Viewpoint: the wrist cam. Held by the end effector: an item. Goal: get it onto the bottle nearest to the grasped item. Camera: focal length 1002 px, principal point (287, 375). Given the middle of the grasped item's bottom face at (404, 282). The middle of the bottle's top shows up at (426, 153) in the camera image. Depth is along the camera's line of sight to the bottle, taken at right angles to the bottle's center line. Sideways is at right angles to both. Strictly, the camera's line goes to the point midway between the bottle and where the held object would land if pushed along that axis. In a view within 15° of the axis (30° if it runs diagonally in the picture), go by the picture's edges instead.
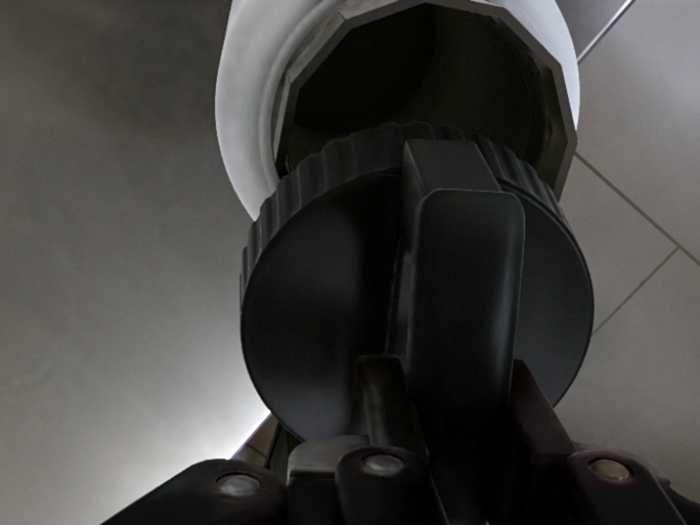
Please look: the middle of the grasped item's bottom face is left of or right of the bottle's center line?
left
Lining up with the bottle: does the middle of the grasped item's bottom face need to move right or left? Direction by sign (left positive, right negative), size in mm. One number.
-16.6
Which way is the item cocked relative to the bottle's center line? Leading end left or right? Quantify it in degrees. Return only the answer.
right, 5°
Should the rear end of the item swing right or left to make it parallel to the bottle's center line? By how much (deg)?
right, 5°
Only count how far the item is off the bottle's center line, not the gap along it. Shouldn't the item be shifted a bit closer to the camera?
Yes
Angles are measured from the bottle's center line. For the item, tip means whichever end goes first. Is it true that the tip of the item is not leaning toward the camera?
No
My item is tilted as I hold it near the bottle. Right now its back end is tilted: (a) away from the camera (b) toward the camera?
a
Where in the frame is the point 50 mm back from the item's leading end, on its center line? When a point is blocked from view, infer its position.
(436, 420)
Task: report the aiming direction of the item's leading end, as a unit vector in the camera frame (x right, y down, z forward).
[-0.01, -0.54, 0.84]
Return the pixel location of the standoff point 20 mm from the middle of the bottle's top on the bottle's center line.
(443, 176)
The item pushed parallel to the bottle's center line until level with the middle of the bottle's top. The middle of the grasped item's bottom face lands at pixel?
(399, 269)
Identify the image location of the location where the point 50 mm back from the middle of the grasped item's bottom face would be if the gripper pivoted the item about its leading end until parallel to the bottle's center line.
(447, 384)
